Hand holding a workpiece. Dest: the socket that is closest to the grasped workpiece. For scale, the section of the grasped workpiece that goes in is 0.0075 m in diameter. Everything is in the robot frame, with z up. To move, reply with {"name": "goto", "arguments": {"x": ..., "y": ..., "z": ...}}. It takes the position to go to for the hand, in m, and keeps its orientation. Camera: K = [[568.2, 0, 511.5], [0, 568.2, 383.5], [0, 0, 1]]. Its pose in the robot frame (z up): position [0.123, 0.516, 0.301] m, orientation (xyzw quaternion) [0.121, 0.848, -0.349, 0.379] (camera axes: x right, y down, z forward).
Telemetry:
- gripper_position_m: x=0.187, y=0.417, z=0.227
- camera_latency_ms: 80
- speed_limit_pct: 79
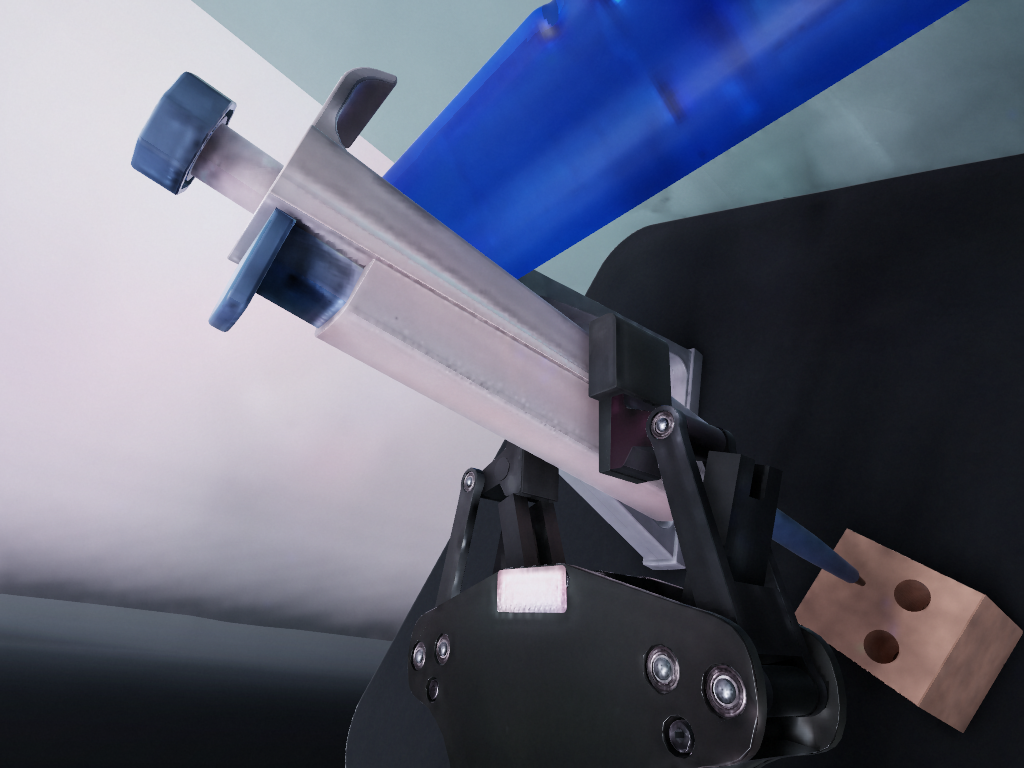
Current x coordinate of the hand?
0.187
